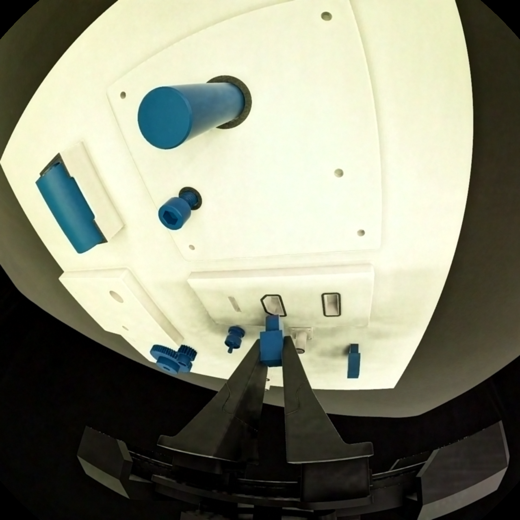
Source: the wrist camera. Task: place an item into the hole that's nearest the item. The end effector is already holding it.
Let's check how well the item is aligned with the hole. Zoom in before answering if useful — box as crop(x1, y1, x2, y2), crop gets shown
crop(190, 250, 320, 380)
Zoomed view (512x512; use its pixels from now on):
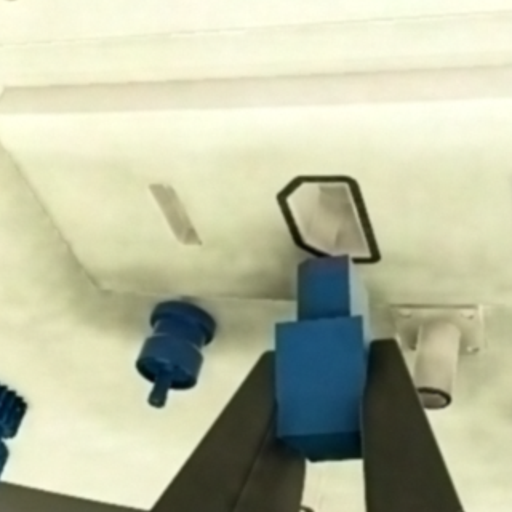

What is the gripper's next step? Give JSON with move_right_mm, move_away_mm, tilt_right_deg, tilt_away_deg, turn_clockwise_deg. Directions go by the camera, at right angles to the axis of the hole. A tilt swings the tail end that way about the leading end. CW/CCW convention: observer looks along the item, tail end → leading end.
{"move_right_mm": -2.8, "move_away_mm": 3.0, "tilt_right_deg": -14, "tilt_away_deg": -11, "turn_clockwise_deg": 0}
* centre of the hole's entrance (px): (327, 222)
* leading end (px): (332, 277)
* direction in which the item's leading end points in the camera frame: [0.00, -0.80, 0.60]
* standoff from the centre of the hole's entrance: 12.3 mm
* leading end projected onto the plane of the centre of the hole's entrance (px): (347, 214)
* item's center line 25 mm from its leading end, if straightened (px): (297, 423)
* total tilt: 17°
